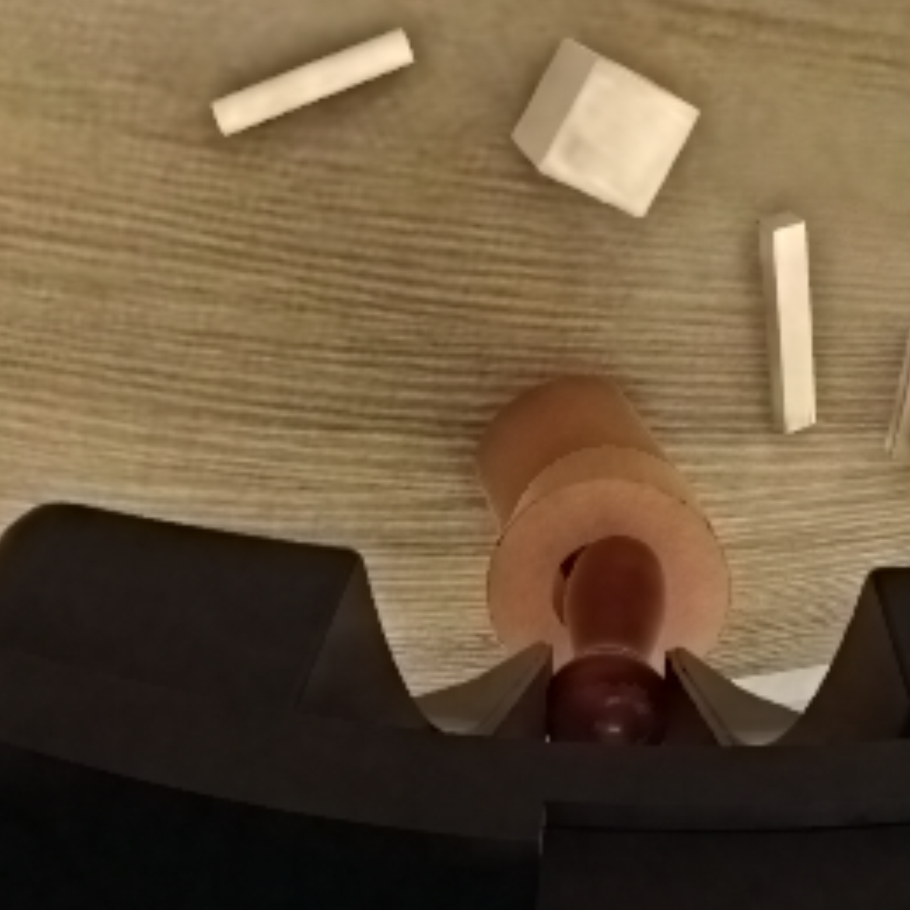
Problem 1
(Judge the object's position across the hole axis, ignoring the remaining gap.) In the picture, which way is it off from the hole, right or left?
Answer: right
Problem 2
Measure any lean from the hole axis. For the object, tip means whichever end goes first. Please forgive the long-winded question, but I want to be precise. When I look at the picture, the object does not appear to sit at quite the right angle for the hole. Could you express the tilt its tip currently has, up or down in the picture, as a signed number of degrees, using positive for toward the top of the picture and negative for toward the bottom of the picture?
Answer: +6°
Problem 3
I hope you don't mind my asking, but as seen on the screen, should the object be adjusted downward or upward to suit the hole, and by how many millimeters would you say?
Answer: Downward, 4 mm
